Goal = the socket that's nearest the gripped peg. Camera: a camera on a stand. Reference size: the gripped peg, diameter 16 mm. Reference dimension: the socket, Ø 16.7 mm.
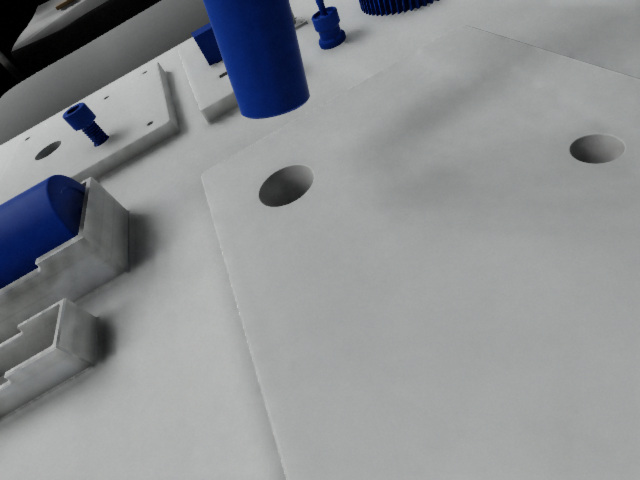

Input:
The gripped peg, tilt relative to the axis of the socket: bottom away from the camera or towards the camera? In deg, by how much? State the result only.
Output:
towards, 8°
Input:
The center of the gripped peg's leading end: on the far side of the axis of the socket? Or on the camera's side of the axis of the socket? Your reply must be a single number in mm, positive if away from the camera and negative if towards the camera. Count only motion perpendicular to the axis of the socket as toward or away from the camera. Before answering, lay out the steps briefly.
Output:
Bottom at (275, 105), socket at (285, 184)
Gap along the axis ≈ 24.8 mm
Pushed straight in, it lands at (315, 185)
Its miss has a component of 14.1 px towards the camera
Scale that way ≈ 2.13 px/mm
Offset = 14.1 / 2.13 = 6.6 mm
Final answer: -6.6
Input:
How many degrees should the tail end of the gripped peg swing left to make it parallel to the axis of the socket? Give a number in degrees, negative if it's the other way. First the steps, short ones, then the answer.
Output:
Bottom at (275, 105)
20 mm back along its center line: (247, 3)
If it were straight, that would be at (230, 13)
The difference has a component of 20.4 px right
At about 5.22 px/mm, that's 20.4 / 5.22 = 3.9 mm
Its tail end leans asin(3.9 / 20) = 11° that way, so its bottom points left
Final answer: +11
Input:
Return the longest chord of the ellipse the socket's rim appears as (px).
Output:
59 px
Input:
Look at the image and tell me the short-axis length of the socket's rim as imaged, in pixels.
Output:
34 px
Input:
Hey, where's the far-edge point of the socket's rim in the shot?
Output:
(278, 169)
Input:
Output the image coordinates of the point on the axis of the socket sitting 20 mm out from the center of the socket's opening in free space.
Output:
(252, 125)
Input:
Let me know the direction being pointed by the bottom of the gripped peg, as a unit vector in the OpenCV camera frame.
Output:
[0.21, 0.78, 0.59]
